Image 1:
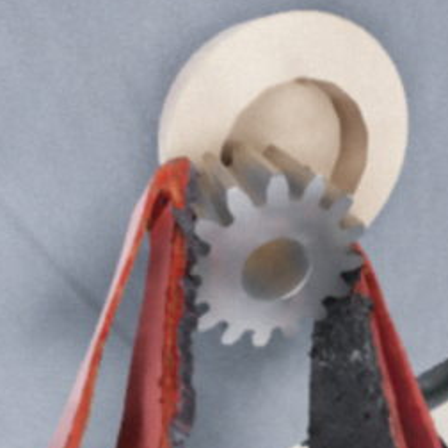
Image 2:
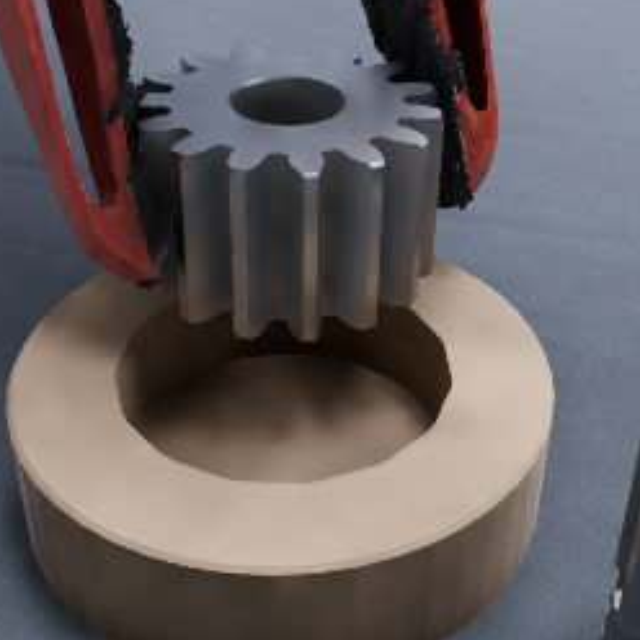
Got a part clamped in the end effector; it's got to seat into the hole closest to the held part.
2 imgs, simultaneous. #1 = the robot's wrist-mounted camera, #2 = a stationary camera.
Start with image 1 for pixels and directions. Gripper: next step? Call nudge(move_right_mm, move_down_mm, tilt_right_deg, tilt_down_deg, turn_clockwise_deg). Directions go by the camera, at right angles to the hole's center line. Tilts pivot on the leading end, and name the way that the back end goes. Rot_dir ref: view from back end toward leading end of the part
nudge(17.0, -12.1, 1, 0, 0)
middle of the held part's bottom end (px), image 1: (243, 219)
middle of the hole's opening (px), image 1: (298, 166)
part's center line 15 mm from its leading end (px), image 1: (261, 247)
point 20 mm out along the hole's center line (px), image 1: (336, 191)
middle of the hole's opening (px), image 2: (285, 367)
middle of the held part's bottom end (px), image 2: (287, 258)
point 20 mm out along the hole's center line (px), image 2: (283, 241)
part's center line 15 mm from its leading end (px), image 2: (287, 167)
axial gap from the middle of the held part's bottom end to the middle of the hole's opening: 4 mm
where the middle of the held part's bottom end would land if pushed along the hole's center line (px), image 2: (288, 279)
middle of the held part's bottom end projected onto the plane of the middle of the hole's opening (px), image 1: (239, 213)
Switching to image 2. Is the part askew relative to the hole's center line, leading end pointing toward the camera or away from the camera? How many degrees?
1° toward
